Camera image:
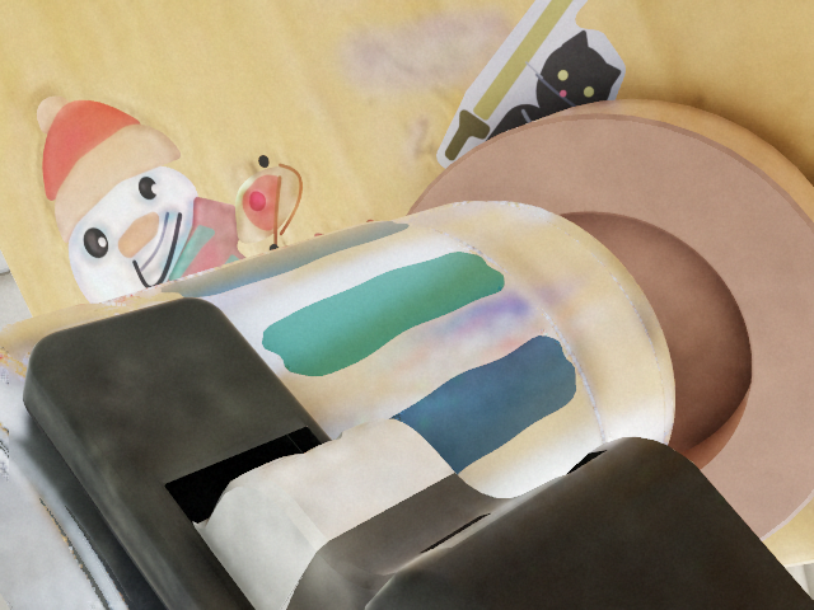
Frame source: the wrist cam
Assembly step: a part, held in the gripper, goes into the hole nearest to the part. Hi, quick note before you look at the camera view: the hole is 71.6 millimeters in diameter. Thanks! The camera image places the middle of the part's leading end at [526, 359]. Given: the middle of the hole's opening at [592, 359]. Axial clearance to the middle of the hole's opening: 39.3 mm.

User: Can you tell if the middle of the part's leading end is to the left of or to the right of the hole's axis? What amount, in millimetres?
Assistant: Left, 5.0 mm
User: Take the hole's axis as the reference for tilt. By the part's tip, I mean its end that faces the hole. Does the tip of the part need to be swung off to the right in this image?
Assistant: No.
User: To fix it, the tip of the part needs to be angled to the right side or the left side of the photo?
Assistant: It needs to be angled to the left side.
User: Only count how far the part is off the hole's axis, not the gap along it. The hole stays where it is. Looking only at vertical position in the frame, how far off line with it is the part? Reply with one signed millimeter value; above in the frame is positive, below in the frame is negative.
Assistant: +12.9 mm
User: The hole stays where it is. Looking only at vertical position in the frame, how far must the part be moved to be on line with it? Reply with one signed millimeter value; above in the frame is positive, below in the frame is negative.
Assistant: -12.9 mm
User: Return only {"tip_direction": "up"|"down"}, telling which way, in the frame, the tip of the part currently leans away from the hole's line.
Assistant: {"tip_direction": "up"}
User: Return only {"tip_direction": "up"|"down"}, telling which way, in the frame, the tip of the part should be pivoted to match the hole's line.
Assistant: {"tip_direction": "down"}
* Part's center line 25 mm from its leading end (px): [448, 407]
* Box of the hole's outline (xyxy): [452, 212, 750, 496]
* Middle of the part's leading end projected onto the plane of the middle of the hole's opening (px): [574, 305]
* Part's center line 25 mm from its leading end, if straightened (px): [486, 404]
